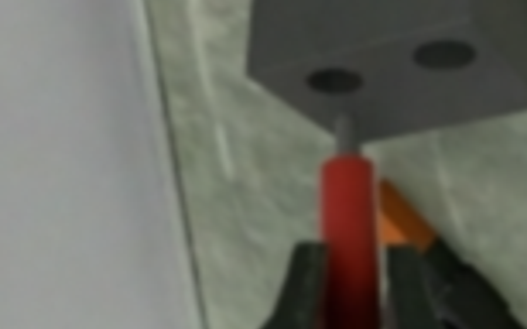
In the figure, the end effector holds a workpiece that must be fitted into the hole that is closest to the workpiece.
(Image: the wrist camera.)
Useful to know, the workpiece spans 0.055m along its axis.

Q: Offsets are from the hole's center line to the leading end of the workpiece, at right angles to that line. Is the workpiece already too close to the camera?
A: Yes

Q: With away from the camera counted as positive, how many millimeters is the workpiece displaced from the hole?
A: -4.4 mm

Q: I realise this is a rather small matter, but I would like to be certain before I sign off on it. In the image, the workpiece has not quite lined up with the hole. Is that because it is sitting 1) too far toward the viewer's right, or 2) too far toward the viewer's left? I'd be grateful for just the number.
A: 1

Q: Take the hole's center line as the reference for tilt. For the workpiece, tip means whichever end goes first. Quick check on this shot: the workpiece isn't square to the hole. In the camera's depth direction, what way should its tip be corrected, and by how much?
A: Toward the camera, 4°

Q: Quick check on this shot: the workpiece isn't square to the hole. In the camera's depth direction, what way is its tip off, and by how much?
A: Away from the camera, 4°

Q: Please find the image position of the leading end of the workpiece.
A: [348, 114]

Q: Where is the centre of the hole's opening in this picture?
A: [334, 81]

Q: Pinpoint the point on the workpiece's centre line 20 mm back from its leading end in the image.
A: [348, 196]

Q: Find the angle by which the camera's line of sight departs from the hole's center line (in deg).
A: 64

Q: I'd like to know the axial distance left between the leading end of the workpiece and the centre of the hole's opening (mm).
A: 10.4

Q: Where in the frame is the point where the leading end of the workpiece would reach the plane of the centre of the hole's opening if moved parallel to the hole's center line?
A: [348, 73]
